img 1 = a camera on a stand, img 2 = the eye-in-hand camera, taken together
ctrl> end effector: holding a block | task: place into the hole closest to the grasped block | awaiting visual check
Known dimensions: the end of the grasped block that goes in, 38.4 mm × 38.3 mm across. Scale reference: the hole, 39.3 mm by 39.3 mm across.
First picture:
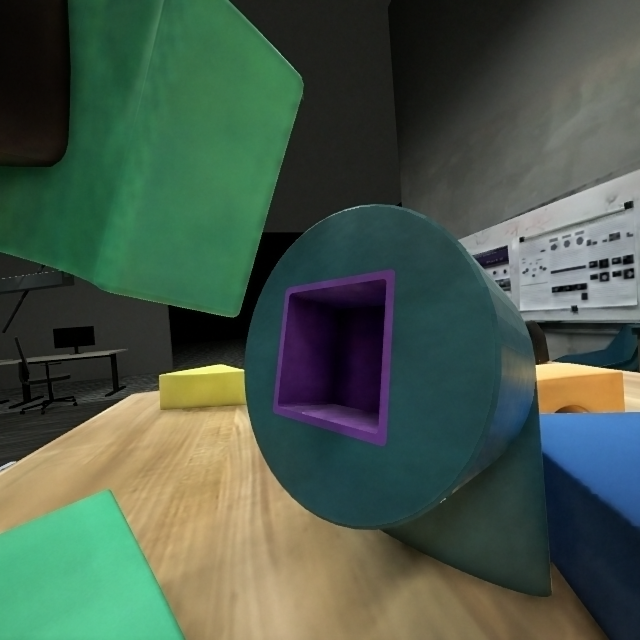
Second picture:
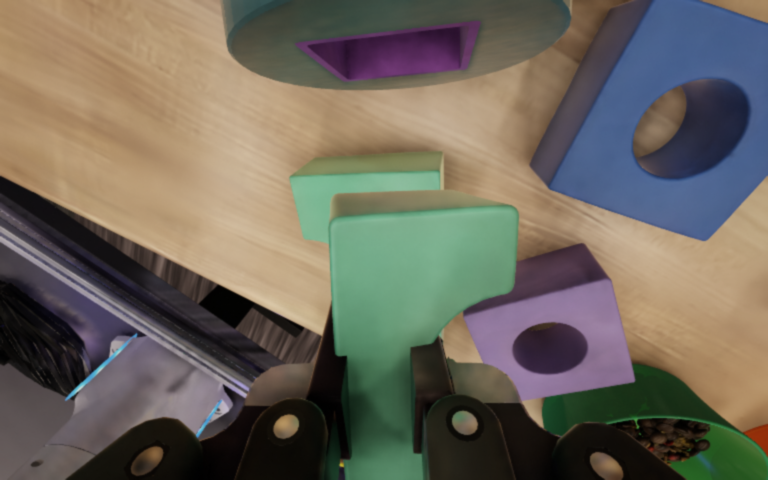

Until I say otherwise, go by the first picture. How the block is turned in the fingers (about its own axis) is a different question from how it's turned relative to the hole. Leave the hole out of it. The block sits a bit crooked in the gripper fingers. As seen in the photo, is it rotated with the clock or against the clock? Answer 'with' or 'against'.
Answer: with
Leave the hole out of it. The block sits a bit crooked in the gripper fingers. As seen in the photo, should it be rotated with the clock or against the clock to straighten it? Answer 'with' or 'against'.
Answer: against
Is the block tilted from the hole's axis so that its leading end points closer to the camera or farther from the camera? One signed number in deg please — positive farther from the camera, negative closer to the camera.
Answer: -1
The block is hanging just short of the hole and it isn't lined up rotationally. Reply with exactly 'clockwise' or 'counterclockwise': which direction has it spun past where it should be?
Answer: clockwise
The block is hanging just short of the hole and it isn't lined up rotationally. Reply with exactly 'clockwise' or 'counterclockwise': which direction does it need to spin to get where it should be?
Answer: counterclockwise
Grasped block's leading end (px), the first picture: (229, 211)
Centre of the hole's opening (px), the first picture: (324, 350)
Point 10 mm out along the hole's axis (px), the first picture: (300, 346)
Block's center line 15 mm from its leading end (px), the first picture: (147, 171)
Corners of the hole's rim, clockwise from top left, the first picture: (289, 293), (386, 277), (377, 435), (277, 406)
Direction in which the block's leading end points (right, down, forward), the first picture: [0.70, 0.18, 0.69]
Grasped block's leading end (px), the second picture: (406, 196)
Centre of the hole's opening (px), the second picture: (395, 58)
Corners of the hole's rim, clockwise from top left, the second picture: (305, 45), (469, 24), (460, 68), (347, 79)
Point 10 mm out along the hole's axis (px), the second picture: (396, 95)
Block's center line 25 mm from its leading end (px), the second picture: (408, 292)
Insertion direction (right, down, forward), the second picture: [-0.06, -0.97, -0.23]
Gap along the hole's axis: 37.4 mm
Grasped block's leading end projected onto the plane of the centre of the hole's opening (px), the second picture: (399, 23)
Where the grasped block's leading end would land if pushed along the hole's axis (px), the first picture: (342, 266)
